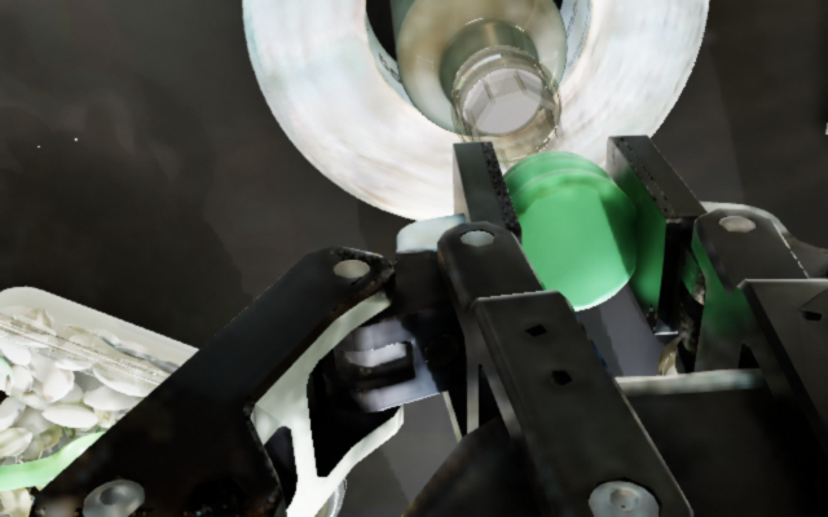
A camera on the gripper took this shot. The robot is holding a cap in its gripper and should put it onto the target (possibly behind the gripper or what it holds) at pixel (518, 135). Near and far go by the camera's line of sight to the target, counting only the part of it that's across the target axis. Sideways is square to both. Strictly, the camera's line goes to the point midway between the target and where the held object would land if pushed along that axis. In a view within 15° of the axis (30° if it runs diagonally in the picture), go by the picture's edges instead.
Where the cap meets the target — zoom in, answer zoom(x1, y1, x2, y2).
zoom(390, 30, 680, 320)
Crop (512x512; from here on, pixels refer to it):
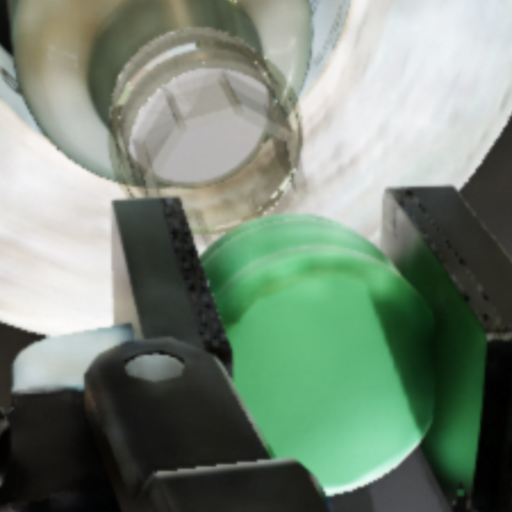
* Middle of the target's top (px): (226, 185)
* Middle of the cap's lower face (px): (284, 324)
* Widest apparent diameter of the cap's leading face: 235 px
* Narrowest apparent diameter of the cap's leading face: 214 px
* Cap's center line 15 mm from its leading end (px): (314, 372)
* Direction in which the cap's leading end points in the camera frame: [-0.05, -0.36, 0.93]
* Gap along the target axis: 27 mm
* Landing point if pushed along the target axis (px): (244, 232)
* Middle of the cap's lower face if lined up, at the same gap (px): (265, 272)
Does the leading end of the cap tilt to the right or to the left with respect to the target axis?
Left
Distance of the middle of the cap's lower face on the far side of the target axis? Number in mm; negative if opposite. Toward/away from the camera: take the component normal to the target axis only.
7
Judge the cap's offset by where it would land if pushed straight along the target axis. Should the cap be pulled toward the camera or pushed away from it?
pulled
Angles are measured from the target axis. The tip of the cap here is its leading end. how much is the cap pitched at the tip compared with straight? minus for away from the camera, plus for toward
-6°
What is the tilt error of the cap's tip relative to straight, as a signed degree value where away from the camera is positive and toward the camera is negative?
+6°
